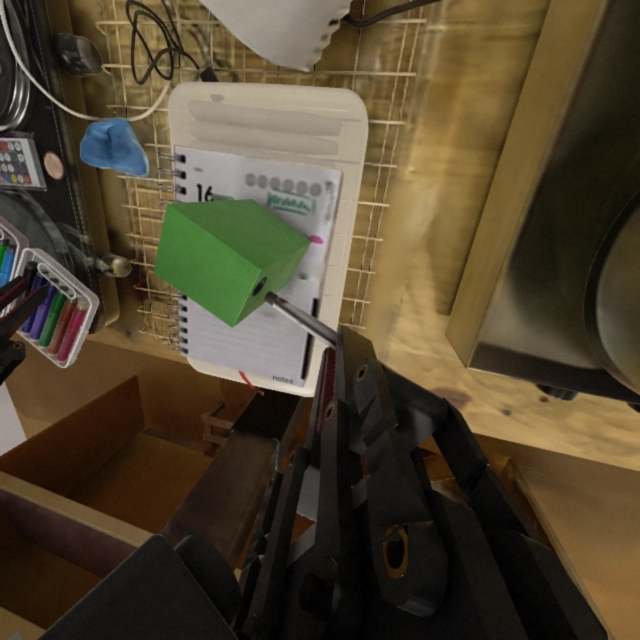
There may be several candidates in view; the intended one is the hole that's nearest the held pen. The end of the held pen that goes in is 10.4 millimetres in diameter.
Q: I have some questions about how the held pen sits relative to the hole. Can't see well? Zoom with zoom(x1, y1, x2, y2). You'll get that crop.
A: zoom(230, 250, 330, 350)
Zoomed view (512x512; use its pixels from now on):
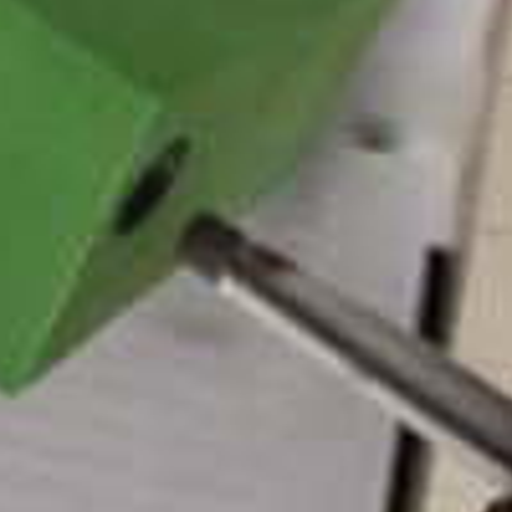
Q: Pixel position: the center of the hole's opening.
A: (152, 188)
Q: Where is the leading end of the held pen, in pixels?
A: (189, 231)
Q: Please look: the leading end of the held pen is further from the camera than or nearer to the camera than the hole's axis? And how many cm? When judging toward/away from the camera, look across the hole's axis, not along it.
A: Can't tell exactly from this view: probably between 0.00 cm and 1.10 cm further. A closer look or another angle would help.
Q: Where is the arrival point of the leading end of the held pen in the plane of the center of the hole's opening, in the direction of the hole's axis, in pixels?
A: (153, 206)
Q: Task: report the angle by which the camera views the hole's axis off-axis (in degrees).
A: 76.3°
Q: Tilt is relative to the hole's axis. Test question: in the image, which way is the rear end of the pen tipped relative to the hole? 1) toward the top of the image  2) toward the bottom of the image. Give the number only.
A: 1
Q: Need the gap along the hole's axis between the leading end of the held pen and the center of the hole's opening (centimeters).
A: 0.55 cm
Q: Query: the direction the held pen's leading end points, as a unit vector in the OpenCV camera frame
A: [-0.83, -0.55, 0.00]
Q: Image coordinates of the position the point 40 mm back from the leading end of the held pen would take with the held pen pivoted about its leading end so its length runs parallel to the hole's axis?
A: (447, 413)
